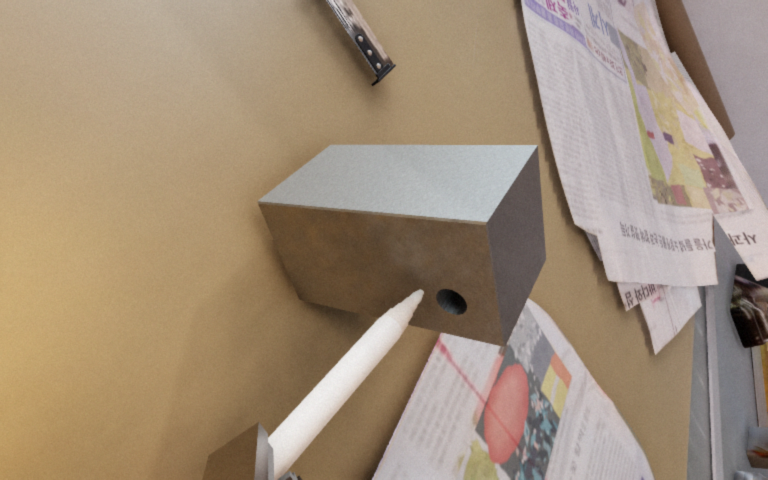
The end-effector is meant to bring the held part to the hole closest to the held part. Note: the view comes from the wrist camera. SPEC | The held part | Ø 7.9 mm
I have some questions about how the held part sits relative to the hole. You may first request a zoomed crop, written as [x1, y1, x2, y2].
[350, 240, 490, 380]
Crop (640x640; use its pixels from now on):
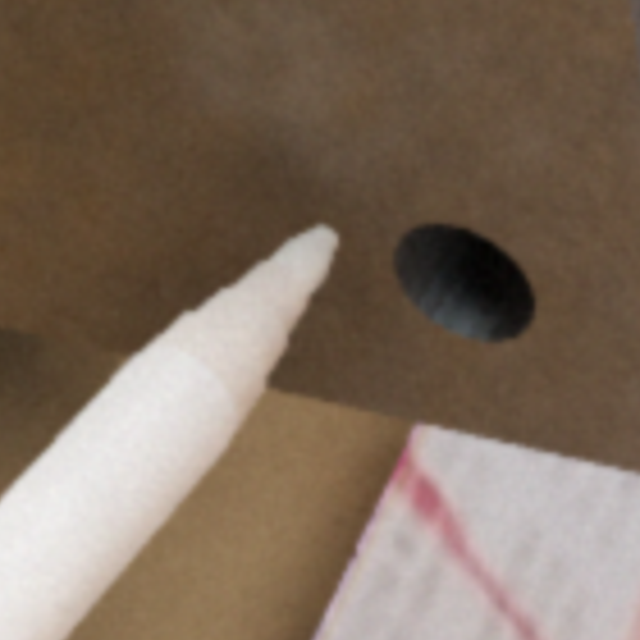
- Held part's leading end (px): [329, 232]
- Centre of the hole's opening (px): [463, 283]
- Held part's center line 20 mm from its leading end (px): [158, 425]
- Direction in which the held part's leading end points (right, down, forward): [0.57, -0.52, 0.63]
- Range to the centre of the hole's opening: 15.1 cm
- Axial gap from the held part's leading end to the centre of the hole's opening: 2 mm
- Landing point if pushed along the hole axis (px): [343, 212]
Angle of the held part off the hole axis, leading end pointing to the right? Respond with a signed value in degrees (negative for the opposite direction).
5
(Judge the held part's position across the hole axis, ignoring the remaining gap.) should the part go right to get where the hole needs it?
yes
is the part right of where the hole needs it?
no
